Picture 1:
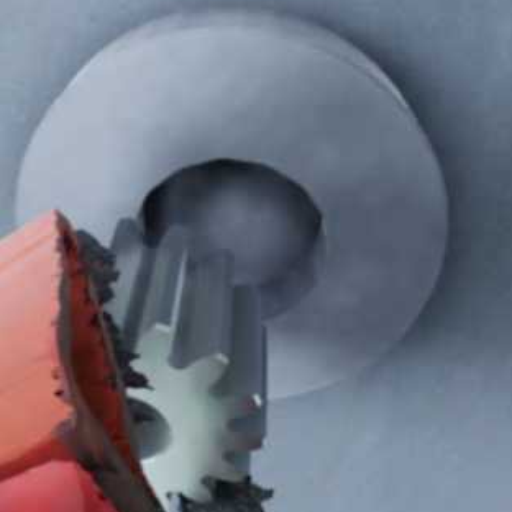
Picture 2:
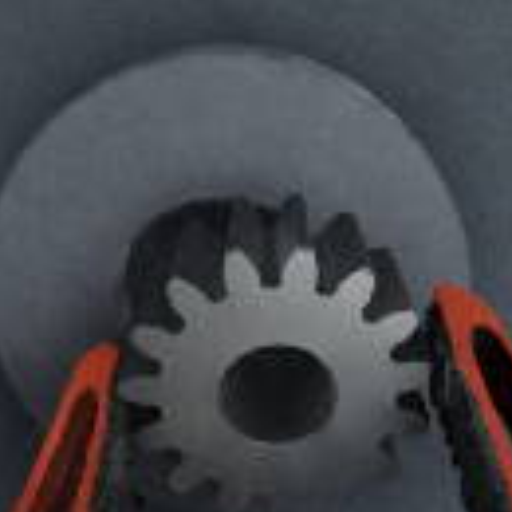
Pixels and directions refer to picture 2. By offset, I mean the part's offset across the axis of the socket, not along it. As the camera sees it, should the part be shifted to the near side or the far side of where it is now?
the far side
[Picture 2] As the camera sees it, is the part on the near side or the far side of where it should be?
the near side
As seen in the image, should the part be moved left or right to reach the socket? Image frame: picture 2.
Left
